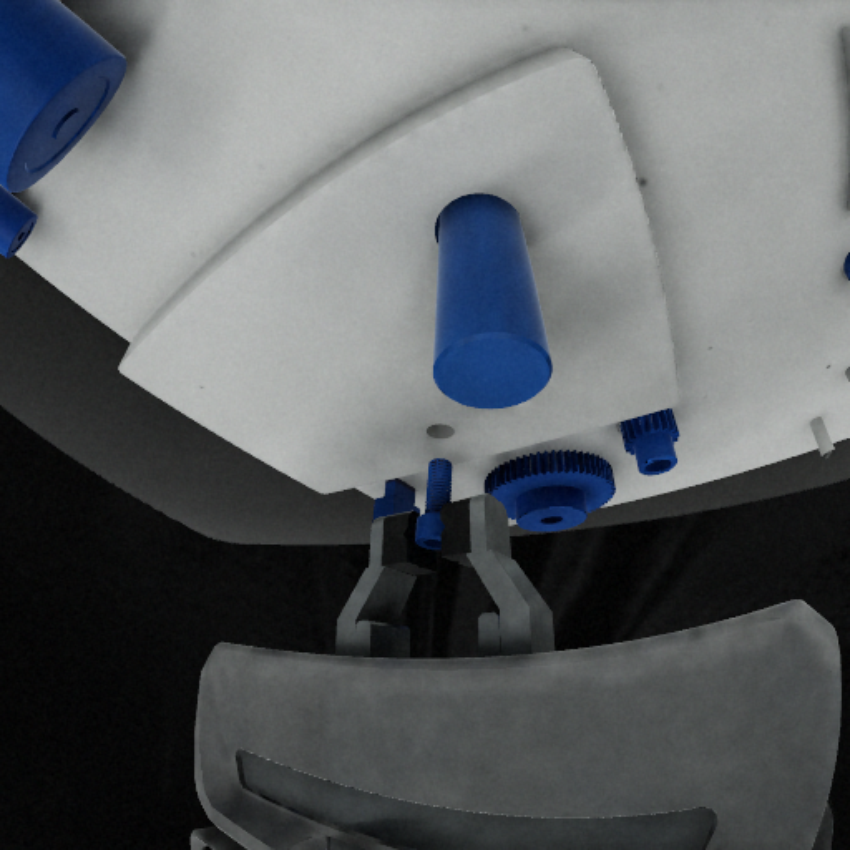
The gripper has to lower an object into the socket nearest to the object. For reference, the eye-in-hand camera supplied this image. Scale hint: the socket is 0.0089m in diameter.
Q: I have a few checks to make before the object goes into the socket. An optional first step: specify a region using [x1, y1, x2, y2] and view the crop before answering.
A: [350, 410, 520, 580]
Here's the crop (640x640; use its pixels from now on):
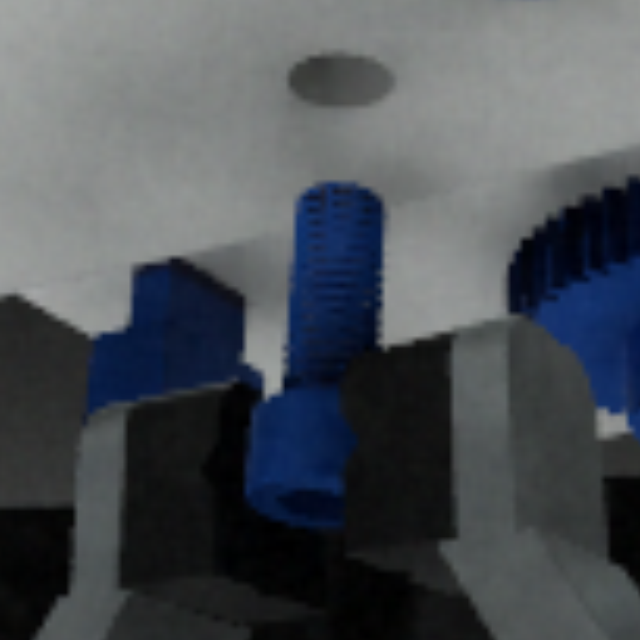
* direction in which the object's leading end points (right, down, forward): [0.07, -0.82, 0.57]

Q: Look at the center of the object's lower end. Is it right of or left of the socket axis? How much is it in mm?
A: right, 0.4 mm
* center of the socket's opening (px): (340, 83)

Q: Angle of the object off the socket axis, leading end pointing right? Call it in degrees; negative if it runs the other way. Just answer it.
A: 2

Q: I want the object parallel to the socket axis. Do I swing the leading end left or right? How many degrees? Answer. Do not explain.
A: left, 2°
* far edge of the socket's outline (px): (340, 110)

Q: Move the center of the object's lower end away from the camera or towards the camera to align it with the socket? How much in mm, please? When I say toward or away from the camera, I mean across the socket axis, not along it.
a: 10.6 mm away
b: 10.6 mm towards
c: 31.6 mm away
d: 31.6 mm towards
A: b

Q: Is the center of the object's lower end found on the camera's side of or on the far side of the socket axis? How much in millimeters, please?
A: far side, 10.6 mm
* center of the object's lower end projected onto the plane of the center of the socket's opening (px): (343, 144)
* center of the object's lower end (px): (341, 205)
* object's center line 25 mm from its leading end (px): (325, 468)
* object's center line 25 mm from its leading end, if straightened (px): (333, 473)

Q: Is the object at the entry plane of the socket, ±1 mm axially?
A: no
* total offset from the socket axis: 10.6 mm
